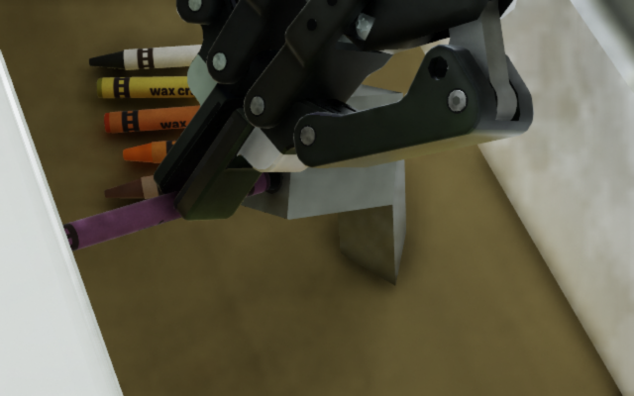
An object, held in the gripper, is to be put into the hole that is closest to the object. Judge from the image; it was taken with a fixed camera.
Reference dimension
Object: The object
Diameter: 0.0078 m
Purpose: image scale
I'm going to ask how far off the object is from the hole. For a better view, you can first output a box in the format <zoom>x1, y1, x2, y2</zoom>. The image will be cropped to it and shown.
<zoom>210, 140, 310, 240</zoom>
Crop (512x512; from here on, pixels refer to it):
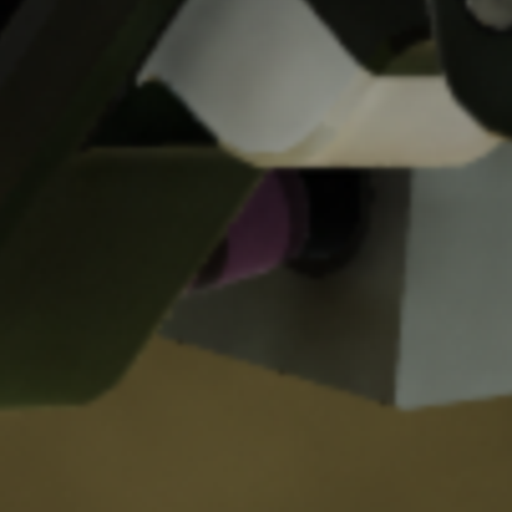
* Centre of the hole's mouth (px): [310, 188]
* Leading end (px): [274, 199]
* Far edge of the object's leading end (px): [236, 202]
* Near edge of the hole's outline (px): [360, 182]
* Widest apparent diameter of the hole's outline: 145 px
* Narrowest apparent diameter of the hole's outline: 100 px
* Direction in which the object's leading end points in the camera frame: [0.76, -0.24, 0.61]
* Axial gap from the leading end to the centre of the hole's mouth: 3 mm
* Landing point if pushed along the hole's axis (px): [308, 194]

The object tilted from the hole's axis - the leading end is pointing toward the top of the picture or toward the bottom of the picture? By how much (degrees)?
Up, 8°

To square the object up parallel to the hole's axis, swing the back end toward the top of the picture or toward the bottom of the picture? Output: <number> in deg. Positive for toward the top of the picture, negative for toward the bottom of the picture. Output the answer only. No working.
8

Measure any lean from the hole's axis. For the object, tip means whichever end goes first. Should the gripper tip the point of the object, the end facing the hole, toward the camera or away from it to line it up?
Away from it

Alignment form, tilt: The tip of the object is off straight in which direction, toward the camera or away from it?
The tip is off straight by 7° toward the camera.
